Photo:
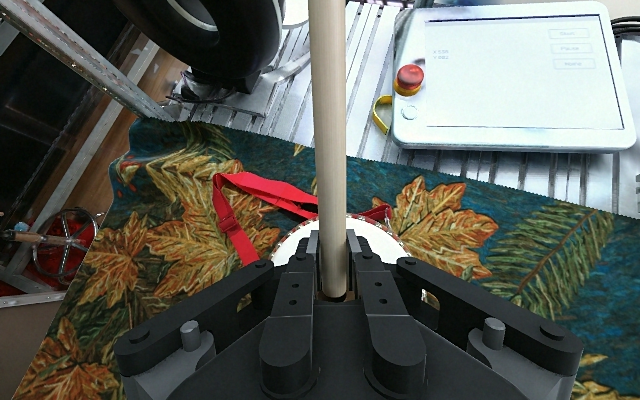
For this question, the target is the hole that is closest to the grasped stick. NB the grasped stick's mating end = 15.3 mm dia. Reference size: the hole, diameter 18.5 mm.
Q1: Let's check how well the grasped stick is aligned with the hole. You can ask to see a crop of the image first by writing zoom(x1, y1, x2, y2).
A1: zoom(270, 210, 380, 320)
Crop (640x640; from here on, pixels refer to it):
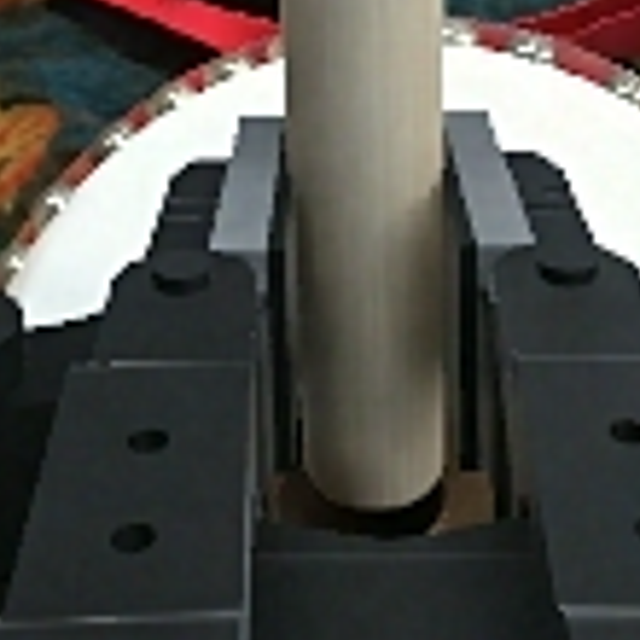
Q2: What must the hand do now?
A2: Swing the grasped stick's back end 5.5° to the left, pivoting on its leading end. Move the grasped stick 2.1 mm to the left and 2.1 mm nearer to the camera. Then slide it straight in.
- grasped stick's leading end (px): (373, 468)
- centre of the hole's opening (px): (359, 499)
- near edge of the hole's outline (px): (367, 562)
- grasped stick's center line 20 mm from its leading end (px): (369, 309)
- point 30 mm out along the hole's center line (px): (322, 255)
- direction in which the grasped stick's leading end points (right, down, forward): [0.04, 0.95, 0.32]
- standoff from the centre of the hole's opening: 2.0 mm
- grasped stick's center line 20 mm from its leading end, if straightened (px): (351, 309)
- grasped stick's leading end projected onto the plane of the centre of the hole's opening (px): (376, 483)
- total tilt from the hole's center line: 5.6°
